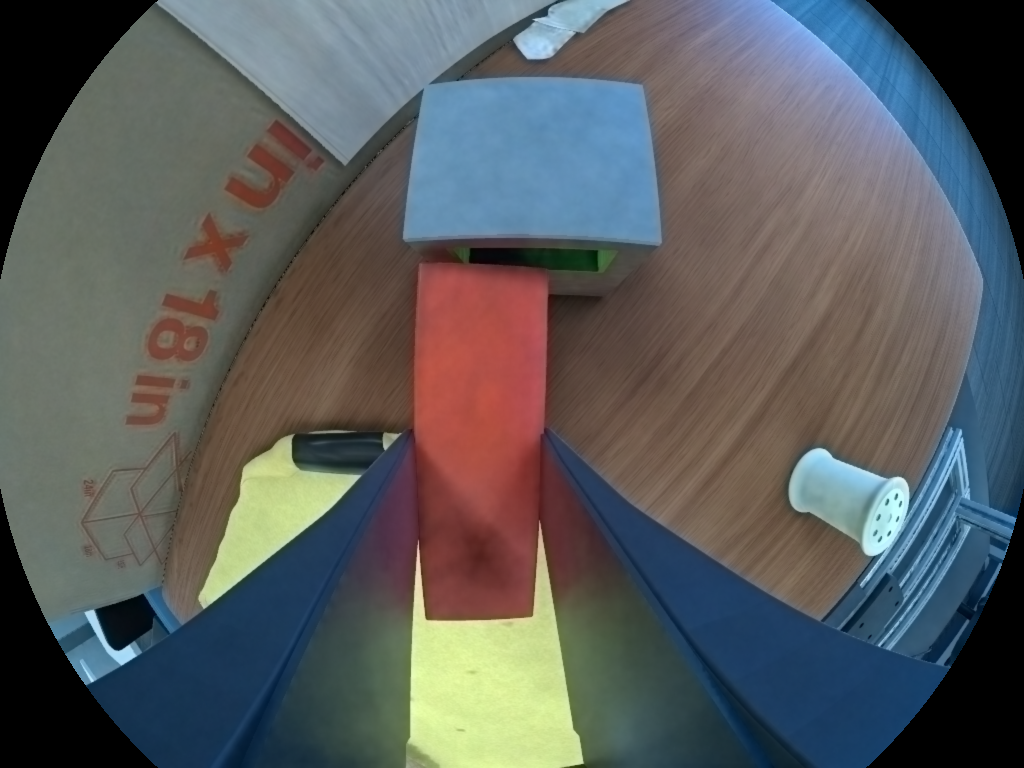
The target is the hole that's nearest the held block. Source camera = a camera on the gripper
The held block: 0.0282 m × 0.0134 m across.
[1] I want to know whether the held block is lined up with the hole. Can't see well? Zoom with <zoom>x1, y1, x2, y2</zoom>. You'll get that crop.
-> <zoom>240, 180, 800, 740</zoom>
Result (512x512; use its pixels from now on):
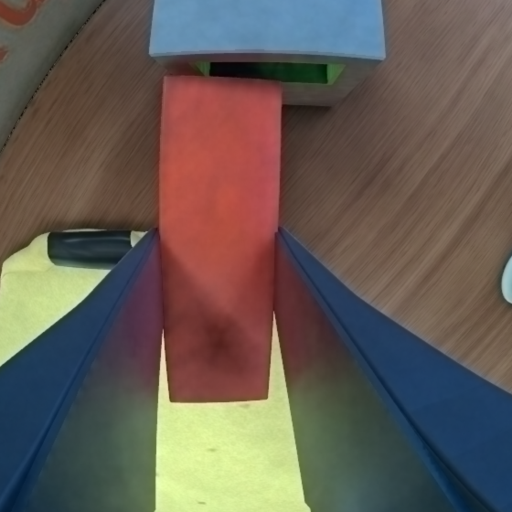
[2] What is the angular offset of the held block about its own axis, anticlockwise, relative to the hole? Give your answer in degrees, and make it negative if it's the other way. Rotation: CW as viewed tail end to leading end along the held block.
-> -13
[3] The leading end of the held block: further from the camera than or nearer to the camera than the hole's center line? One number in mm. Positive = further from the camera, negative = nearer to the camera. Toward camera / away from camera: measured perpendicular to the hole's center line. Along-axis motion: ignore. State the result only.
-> 1
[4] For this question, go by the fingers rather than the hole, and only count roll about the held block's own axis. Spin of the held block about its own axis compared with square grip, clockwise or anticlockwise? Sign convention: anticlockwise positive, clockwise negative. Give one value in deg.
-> -2
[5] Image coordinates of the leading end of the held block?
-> (221, 83)
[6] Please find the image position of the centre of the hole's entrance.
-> (267, 72)
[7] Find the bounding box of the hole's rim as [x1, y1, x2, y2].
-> [194, 62, 339, 84]
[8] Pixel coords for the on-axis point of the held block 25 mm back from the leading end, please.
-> (218, 181)
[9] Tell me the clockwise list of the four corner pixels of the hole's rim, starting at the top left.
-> (194, 62), (339, 65), (327, 84), (209, 81)
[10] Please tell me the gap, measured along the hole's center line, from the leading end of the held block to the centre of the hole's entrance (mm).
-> 3
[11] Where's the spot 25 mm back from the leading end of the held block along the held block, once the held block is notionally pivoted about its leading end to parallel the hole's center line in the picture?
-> (218, 181)
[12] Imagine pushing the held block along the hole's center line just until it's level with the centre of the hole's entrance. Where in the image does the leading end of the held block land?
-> (222, 72)
